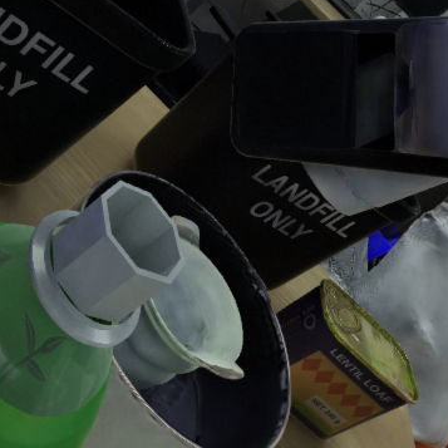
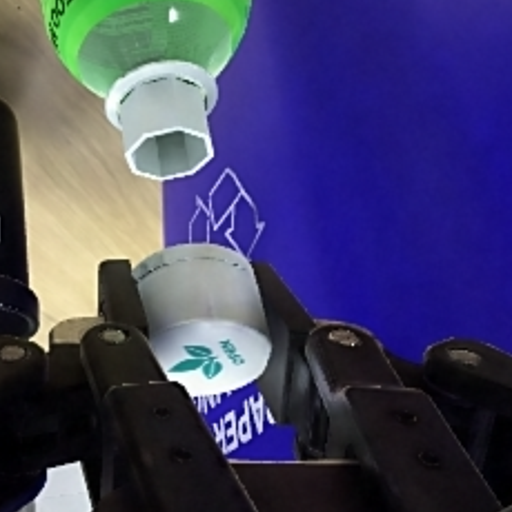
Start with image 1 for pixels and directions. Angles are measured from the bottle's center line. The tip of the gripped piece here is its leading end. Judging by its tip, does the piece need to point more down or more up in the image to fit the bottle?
down
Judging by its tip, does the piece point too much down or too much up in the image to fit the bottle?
up
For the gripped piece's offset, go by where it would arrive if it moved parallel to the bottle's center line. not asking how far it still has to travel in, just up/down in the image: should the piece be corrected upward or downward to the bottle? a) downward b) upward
b
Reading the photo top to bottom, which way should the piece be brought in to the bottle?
Toward the top
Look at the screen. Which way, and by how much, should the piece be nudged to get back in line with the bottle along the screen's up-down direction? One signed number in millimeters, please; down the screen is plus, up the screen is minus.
-5.9 mm
